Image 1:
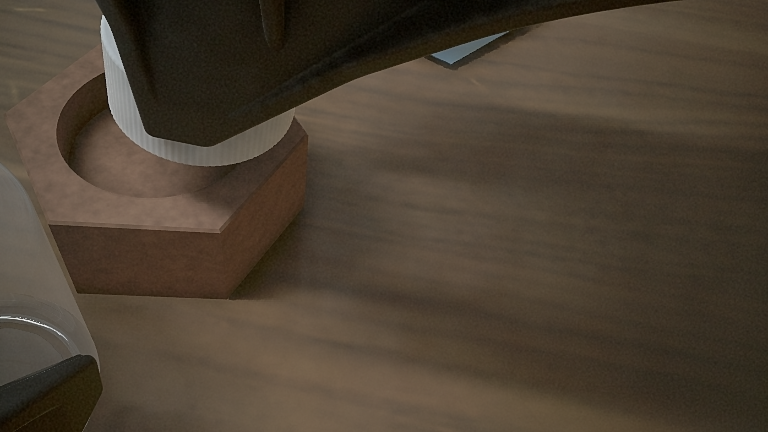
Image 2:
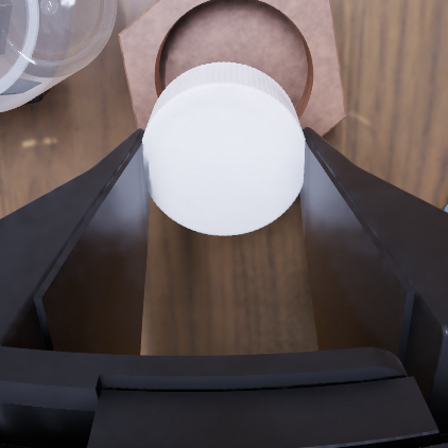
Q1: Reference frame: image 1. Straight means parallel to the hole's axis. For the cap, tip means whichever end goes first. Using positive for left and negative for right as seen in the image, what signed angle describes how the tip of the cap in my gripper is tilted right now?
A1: 5°
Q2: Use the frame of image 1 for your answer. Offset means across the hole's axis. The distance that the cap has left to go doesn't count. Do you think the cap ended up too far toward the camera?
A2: Yes
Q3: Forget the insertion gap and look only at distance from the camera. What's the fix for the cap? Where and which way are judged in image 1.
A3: Move it away from the camera.
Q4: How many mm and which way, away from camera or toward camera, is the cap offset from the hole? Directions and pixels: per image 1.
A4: 7.4 mm toward the camera.
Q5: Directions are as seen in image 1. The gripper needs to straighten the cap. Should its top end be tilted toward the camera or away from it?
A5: away
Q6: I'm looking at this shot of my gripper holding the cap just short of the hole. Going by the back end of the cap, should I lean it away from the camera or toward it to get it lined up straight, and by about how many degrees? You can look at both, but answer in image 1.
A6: Away from the camera, 2°
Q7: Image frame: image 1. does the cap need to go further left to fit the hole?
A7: yes
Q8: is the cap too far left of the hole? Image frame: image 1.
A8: no
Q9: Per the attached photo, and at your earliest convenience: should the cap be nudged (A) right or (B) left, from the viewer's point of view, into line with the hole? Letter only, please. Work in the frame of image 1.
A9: B
